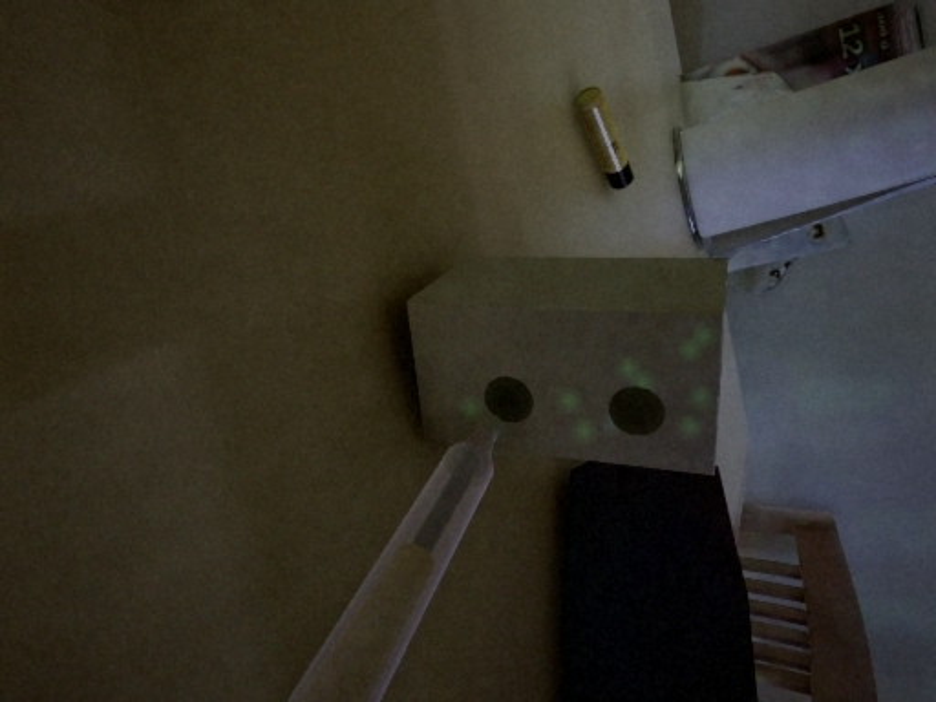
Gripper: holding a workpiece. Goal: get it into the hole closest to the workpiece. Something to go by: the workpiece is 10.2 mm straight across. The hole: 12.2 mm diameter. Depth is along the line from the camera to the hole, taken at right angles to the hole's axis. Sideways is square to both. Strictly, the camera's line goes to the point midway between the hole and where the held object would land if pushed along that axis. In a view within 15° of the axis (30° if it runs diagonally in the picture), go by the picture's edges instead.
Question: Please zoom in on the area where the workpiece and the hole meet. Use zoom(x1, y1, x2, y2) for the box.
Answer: zoom(390, 310, 600, 520)
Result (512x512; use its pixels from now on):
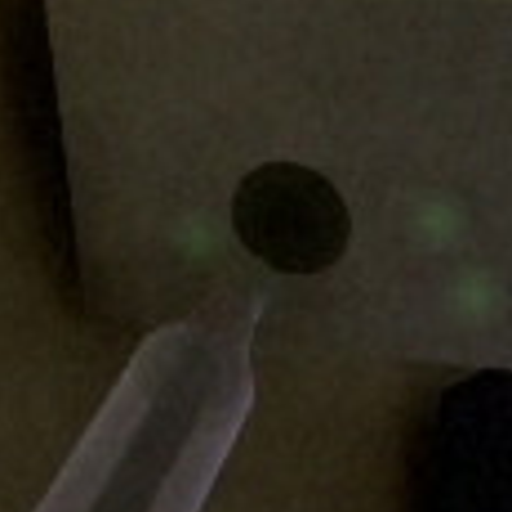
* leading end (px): (249, 279)
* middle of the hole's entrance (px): (289, 219)
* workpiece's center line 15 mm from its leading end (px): (197, 371)
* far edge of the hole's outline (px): (260, 262)
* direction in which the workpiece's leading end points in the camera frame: [0.31, -0.40, 0.86]
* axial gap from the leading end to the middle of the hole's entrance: 13 mm
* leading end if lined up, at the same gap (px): (246, 282)
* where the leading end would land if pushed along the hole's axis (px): (292, 215)
